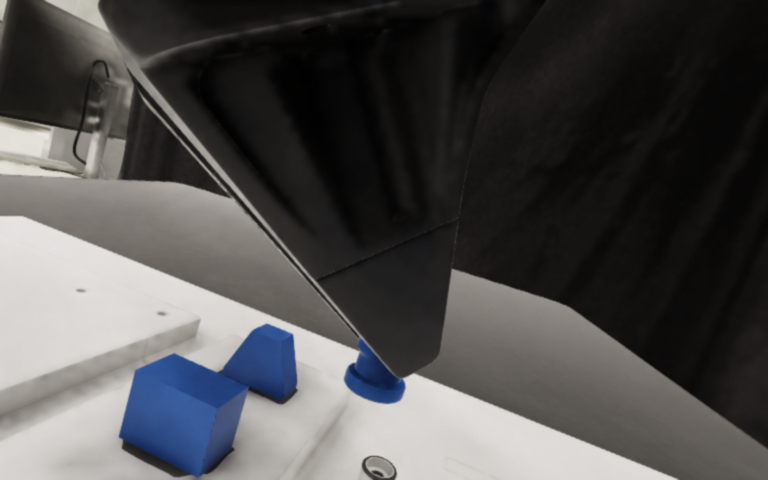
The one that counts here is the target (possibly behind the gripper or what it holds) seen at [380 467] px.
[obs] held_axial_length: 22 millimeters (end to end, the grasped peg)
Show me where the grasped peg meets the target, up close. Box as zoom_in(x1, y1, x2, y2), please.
zoom_in(280, 310, 450, 480)
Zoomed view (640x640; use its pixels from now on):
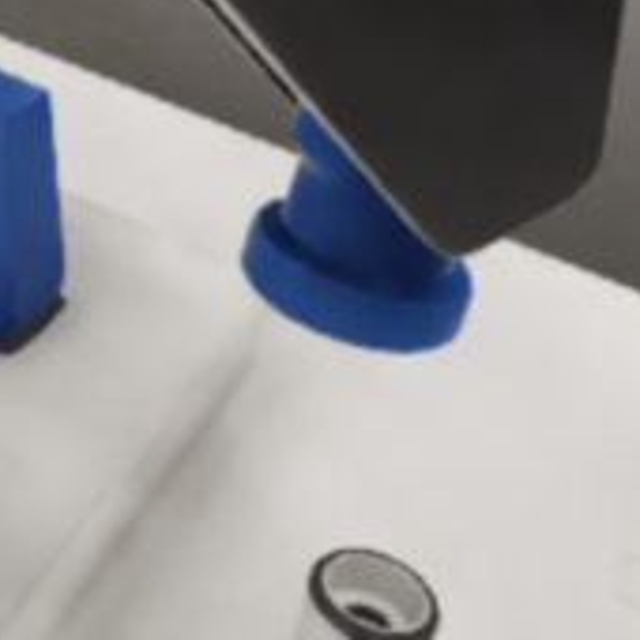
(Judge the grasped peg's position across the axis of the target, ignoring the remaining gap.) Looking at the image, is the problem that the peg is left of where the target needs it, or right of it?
It's left of it.
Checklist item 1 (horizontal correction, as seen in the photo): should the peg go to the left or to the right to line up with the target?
Right
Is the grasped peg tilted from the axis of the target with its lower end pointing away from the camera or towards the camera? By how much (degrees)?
Towards, 3 degrees
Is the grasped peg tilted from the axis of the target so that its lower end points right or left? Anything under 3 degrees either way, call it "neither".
neither
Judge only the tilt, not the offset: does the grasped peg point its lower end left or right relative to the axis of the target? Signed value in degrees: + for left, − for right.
-1
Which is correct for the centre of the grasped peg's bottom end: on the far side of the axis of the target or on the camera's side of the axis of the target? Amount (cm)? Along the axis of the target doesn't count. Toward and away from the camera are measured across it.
Far side, 0.20 cm
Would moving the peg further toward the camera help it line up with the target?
Yes
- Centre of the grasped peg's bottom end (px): (349, 295)
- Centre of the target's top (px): (376, 591)
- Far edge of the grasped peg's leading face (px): (366, 256)
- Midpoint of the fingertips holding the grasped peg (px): (424, 153)
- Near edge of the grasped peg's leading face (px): (329, 341)
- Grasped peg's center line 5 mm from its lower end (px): (373, 219)
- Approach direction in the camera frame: [-0.30, 0.95, 0.12]
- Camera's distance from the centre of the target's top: 11.1 cm
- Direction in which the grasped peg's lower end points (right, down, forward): [-0.30, 0.95, 0.06]
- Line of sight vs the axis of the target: 56 degrees
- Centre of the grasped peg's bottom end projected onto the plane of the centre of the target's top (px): (273, 528)
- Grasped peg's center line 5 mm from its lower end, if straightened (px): (373, 221)
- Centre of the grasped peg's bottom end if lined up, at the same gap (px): (457, 352)
